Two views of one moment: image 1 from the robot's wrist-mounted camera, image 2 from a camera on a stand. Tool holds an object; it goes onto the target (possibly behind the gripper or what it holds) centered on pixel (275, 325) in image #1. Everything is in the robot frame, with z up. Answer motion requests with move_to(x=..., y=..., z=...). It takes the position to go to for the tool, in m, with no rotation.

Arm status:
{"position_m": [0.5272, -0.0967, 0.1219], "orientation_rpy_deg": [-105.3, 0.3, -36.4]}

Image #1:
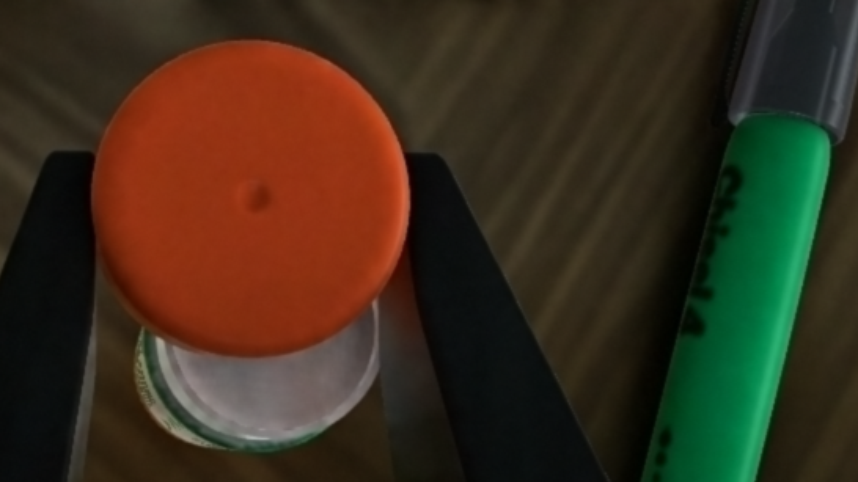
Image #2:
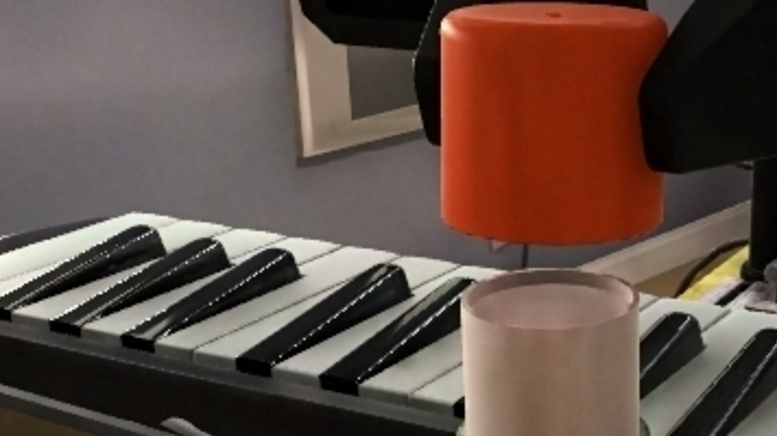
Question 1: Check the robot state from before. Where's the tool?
[0.5272, -0.0967, 0.1219]
